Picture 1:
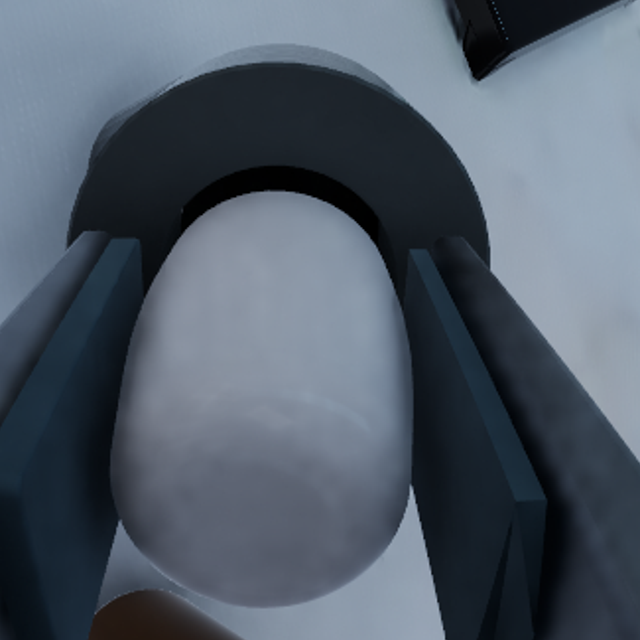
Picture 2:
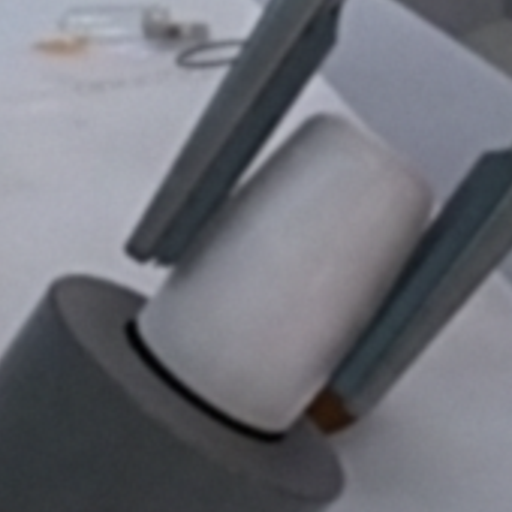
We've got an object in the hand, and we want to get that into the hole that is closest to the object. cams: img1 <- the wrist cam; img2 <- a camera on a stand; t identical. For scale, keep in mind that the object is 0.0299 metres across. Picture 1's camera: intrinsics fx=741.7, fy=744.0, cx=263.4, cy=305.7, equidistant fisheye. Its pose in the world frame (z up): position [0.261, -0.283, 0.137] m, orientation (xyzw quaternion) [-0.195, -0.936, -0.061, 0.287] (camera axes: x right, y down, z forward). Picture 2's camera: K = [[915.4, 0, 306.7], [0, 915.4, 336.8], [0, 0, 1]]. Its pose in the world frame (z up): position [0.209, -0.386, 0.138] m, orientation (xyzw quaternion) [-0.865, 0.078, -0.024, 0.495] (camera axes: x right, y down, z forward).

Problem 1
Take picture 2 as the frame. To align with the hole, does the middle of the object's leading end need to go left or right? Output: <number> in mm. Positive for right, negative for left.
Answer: -0.1
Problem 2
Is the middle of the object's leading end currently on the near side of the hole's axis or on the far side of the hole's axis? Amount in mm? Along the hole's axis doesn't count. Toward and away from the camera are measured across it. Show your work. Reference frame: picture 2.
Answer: Picture 2: leading end at [213, 371], hole at [206, 379]
Picture 1: leading end at [275, 303], hole at [276, 284]
Let g be the gap along the axis, d the offset away from picture 2's camera, and s the offset to the right in picture 2
s ≈ 0.1 mm
In picture 2 it looks 1.8 mm out along the axis: 0.96 g + 0.27 d = 1.8
In picture 1 it looks 2.5 mm out along the axis: 0.37 g + 0.93 d = 2.5
Solving: g = 1.3 mm, d = 2.2 mm
=> far side, 2.2 mm
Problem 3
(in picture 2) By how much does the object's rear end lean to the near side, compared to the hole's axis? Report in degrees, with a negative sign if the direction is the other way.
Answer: 2
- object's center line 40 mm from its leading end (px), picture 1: [258, 492]
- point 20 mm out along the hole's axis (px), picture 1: [272, 357]
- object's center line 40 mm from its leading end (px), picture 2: [368, 168]
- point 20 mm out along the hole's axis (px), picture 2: [282, 278]
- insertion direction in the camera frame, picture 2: [-0.60, 0.78, 0.17]
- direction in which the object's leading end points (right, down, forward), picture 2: [-0.61, 0.77, 0.20]
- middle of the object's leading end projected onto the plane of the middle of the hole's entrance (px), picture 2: [209, 376]
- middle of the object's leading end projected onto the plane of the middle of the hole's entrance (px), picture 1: [275, 299]
